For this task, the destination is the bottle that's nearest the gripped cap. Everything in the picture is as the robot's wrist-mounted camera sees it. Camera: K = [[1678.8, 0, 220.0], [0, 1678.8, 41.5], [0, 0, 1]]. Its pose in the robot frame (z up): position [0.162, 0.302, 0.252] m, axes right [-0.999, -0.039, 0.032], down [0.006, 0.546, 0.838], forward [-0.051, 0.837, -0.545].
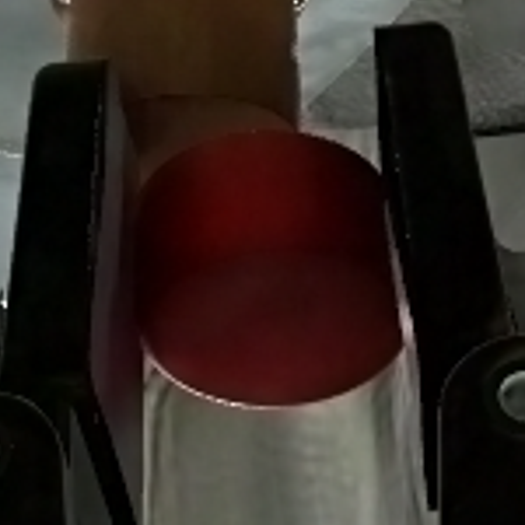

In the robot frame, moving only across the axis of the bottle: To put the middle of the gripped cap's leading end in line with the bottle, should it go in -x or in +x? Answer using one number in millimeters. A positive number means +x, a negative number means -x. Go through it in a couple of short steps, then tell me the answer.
Move right ≈ -7.0 mm, along [-1.00, -0.06, 0.00]
Move away from the camera ≈ 2.5 mm, along [-0.06, 1.00, 0.00]
x: -7.0 × -1.0 + 2.5 × -0.06 = 6.8 mm
Final answer: 6.8
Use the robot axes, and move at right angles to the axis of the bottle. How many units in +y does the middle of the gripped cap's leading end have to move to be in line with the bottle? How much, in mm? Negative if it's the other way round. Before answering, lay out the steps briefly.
Move right ≈ -7.0 mm, along [-1.00, -0.06, 0.00]
Move away from the camera ≈ 2.5 mm, along [-0.06, 1.00, 0.00]
y: -7.0 × -0.06 + 2.5 × 1.0 = 2.9 mm
Final answer: 2.9
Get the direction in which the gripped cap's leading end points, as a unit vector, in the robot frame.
[-0.03, 0.20, -0.98]
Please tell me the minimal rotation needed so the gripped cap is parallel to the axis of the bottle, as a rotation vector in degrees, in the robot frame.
[-12, -2, 0]
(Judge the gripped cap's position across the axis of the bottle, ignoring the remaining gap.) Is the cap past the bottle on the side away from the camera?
No
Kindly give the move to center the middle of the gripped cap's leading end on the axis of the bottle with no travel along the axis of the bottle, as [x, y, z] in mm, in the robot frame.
[6.9, 2.9, 0.0]
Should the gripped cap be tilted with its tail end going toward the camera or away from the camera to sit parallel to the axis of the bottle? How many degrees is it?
away, 12°
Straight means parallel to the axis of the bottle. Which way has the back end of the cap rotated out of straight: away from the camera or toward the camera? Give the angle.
Toward the camera, 12°
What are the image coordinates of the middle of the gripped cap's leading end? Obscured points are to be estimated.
(264, 221)
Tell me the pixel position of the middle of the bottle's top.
(186, 155)
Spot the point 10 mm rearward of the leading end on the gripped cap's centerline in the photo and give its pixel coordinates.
(267, 311)
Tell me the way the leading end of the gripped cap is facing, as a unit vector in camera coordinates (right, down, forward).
[-0.01, -0.71, 0.70]
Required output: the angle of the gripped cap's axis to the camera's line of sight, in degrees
51°
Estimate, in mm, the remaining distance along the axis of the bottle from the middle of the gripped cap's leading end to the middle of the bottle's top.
8.5 mm
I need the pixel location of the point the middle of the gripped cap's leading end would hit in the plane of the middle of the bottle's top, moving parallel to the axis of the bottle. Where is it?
(260, 140)
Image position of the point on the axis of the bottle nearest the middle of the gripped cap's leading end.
(188, 236)
